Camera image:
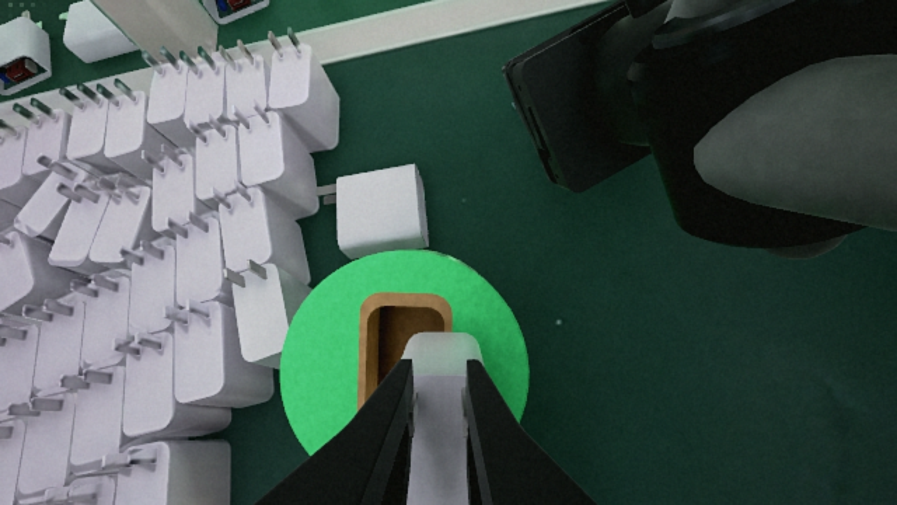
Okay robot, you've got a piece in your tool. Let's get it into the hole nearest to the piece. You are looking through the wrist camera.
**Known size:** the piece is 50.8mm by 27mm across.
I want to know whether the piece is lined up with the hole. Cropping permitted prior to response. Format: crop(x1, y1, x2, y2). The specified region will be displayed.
crop(260, 155, 610, 505)
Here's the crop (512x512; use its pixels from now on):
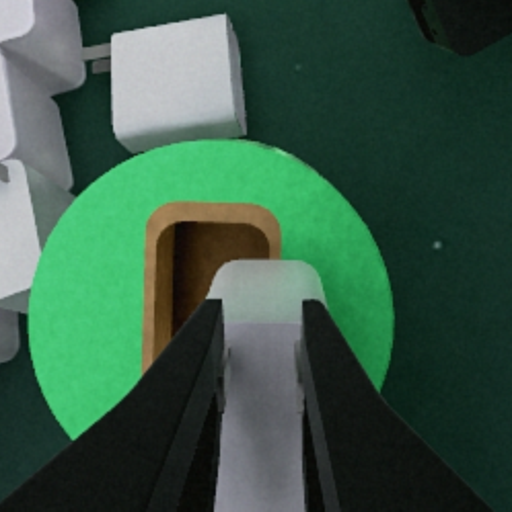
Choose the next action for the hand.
Move the piece 15.9 mm left and 4.0 mm toward the camera. Then guide it straight in.
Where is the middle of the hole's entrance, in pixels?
[210, 323]
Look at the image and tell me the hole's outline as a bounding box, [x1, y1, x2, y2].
[151, 220, 270, 425]
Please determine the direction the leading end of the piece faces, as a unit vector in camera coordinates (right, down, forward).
[0.00, -0.04, 1.00]
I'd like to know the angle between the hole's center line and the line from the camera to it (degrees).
16.6°
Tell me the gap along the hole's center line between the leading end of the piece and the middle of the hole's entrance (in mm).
8.7 mm
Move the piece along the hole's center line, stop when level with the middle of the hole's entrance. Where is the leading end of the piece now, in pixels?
[267, 348]
